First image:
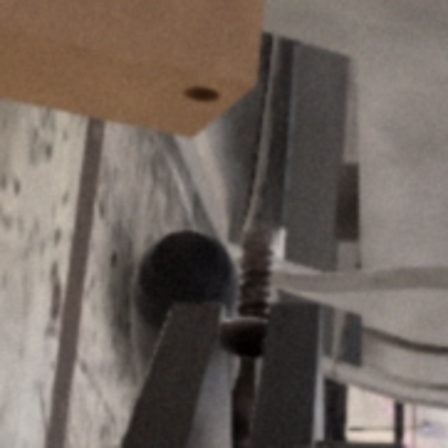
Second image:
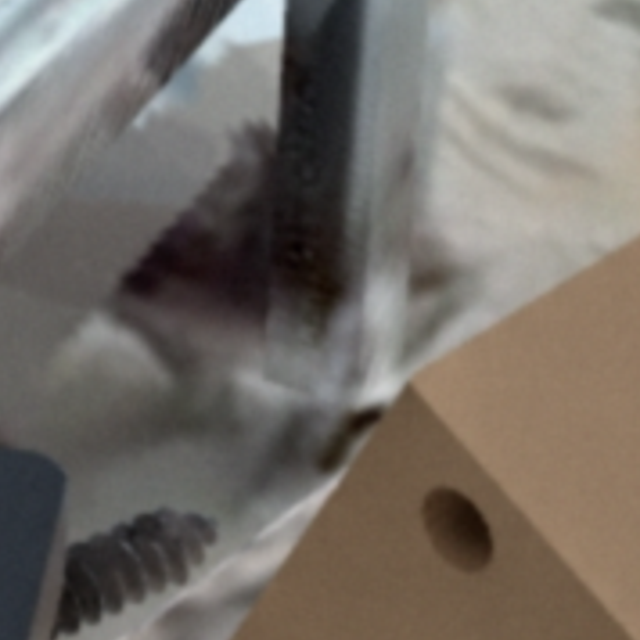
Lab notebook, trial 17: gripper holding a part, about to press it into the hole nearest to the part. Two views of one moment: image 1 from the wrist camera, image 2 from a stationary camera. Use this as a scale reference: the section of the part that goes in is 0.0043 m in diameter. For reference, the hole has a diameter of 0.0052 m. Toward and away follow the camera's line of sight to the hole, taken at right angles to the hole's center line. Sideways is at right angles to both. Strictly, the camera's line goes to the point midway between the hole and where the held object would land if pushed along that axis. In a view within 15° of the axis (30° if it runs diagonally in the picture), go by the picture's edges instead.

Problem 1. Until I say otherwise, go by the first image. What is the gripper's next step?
Tilt the part's back end 8° to the far side, pivoting on its leading end. Shift the part 9.7 mm left and 1.9 mm to the far side. Then guide it straight in.
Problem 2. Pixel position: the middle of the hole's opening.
(201, 94)
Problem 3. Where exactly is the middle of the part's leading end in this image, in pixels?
(259, 226)
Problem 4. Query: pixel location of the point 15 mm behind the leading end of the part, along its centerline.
(250, 337)
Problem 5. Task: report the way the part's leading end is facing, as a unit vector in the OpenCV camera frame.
[0.02, -0.80, 0.60]
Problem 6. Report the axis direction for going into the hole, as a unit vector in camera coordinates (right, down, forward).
[0.04, -0.87, 0.48]
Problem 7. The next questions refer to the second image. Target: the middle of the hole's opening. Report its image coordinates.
(457, 530)
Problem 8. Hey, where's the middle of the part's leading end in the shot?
(212, 527)
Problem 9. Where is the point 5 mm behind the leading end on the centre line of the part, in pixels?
(136, 561)
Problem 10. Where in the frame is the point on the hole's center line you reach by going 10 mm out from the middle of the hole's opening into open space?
(332, 609)
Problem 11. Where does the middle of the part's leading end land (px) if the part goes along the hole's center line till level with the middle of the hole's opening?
(455, 377)
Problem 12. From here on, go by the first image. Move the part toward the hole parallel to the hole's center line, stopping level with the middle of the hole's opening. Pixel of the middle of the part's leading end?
(270, 95)
